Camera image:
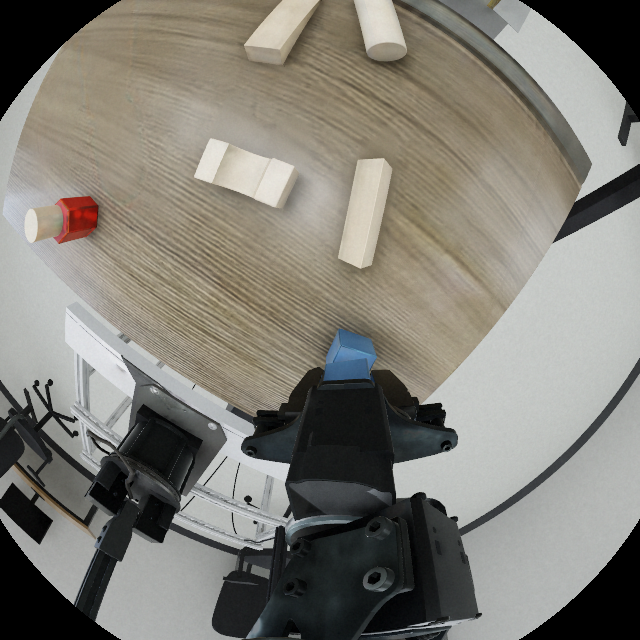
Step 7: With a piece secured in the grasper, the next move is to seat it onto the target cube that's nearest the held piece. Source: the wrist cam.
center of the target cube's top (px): [351, 367]
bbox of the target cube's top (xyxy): [325, 344, 378, 387]
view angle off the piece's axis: 29 degrees
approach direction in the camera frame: [0.02, -0.39, 0.92]
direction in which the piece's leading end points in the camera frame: [0.10, -0.27, 0.96]
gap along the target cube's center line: 14.1 mm
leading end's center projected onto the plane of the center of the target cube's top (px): [347, 367]

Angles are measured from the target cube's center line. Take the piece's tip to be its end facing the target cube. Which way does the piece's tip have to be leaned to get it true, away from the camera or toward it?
Toward

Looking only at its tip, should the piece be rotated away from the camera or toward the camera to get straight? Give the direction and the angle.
Toward the camera, 8°

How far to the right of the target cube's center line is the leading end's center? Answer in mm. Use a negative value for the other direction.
-2.6

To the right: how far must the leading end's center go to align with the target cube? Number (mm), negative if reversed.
2.6

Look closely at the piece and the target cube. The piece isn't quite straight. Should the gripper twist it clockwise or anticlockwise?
clockwise

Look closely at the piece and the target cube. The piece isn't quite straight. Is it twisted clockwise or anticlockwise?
anticlockwise
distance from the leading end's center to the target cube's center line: 2.6 mm
